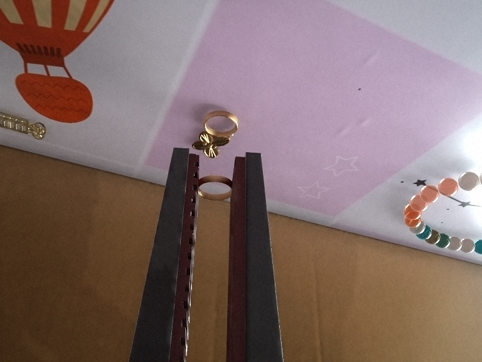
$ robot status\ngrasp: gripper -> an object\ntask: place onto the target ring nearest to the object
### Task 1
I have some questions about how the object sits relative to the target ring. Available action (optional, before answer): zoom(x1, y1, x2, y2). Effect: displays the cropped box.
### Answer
zoom(130, 80, 270, 220)
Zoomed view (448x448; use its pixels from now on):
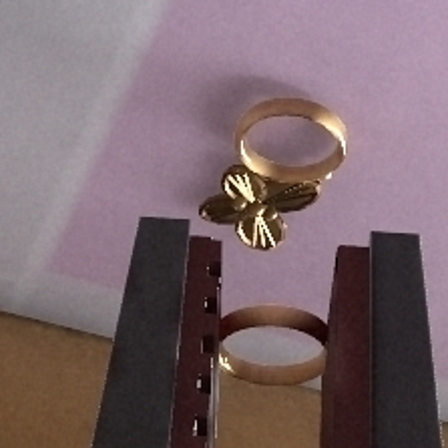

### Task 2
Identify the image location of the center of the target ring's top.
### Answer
(293, 151)

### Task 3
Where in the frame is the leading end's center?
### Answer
(270, 337)

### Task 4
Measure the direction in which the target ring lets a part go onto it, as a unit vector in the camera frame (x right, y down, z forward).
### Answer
[0.04, -0.84, 0.55]

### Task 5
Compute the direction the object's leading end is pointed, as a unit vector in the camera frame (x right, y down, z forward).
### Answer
[0.01, -0.84, 0.54]

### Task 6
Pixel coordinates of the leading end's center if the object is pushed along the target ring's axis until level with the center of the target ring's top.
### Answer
(286, 151)

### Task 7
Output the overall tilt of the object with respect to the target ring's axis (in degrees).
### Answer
1.4°
